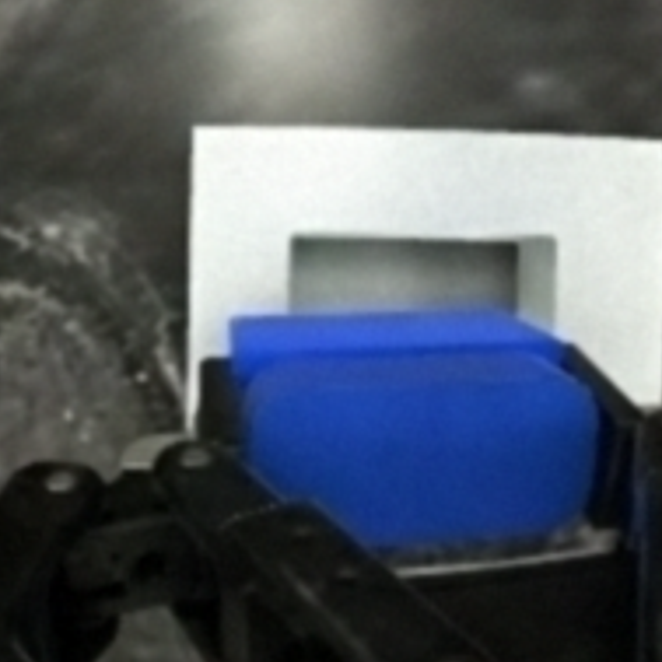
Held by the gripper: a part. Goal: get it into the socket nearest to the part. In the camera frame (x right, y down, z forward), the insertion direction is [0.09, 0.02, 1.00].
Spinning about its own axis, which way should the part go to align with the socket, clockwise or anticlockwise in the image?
It should go clockwise.
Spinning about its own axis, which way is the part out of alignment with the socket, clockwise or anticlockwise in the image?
It's out anticlockwise.
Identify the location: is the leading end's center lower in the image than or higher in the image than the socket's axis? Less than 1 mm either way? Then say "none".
lower
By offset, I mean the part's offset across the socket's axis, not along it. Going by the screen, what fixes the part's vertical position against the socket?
Bring it higher
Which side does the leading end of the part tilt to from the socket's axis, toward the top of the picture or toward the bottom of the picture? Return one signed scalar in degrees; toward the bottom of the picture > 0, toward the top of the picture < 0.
-6.6
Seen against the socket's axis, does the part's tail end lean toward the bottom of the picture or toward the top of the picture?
down
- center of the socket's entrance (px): (425, 302)
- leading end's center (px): (368, 380)
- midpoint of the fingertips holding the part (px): (387, 383)
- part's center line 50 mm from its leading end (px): (419, 450)
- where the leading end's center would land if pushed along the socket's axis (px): (366, 377)
